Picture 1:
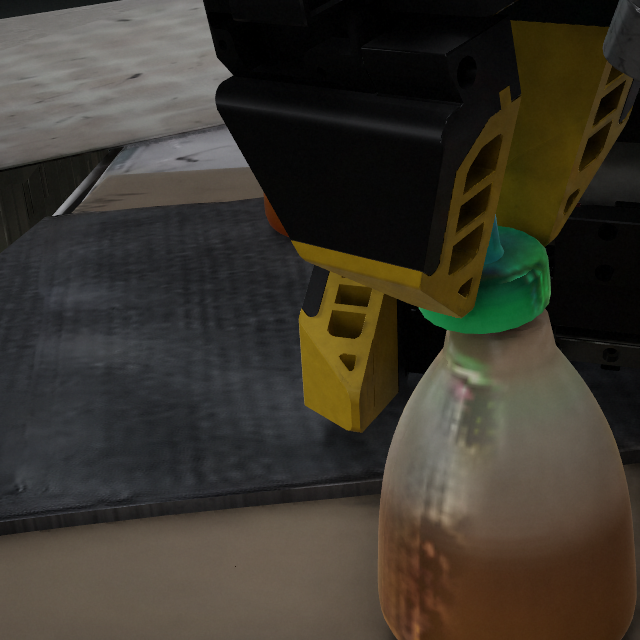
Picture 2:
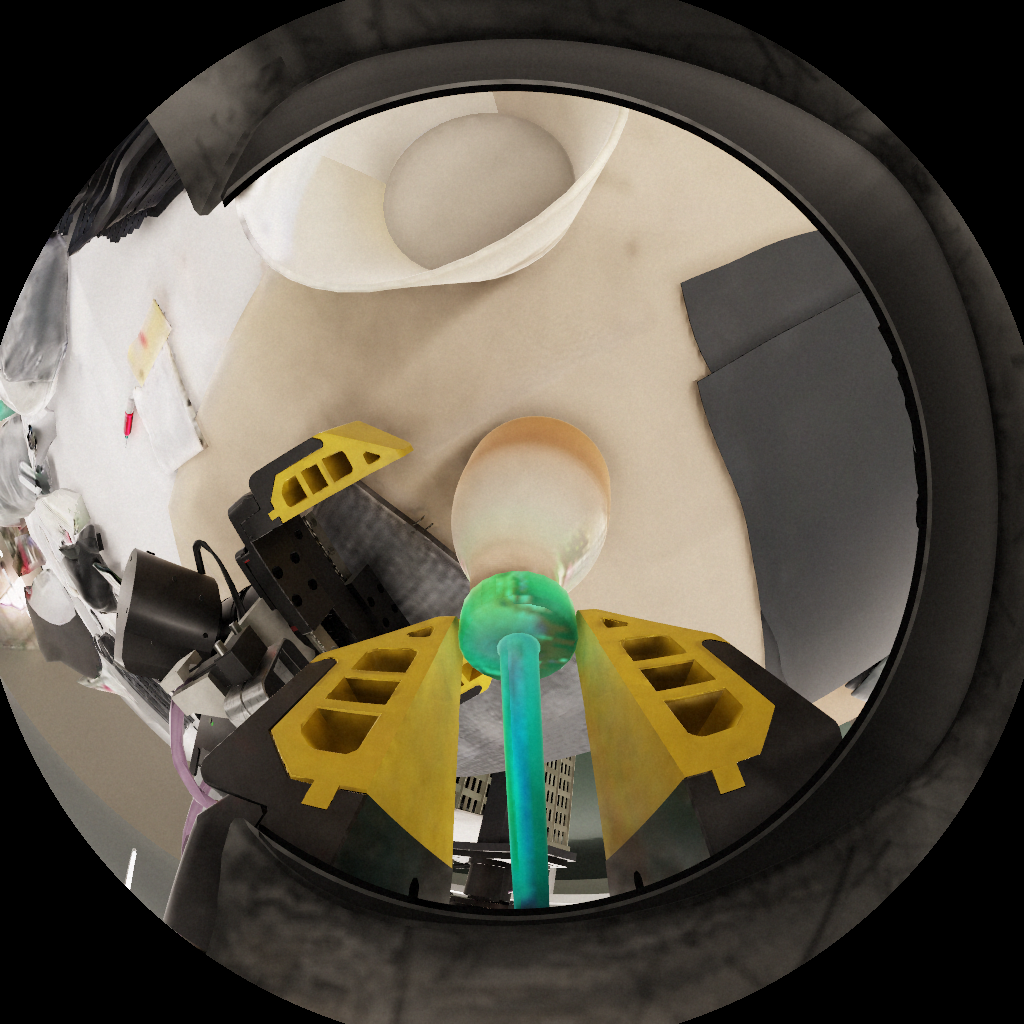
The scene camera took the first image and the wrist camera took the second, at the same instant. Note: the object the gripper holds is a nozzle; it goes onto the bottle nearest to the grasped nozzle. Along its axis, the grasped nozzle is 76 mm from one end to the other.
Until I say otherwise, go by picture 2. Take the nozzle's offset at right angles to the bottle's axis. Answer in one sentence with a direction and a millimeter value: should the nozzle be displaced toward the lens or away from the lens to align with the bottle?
It should be displaced 1.3 mm toward the lens.
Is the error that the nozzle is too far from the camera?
Yes
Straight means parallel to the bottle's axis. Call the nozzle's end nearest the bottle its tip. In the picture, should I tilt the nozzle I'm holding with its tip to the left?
No
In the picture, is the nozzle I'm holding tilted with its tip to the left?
Yes
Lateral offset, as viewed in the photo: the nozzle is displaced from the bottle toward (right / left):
Right
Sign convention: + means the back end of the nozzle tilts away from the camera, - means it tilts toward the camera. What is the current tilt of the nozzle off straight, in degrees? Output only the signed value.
-6
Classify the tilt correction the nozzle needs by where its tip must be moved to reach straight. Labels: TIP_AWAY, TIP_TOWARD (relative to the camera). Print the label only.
TIP_TOWARD
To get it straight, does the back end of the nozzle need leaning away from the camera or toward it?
Away from the camera
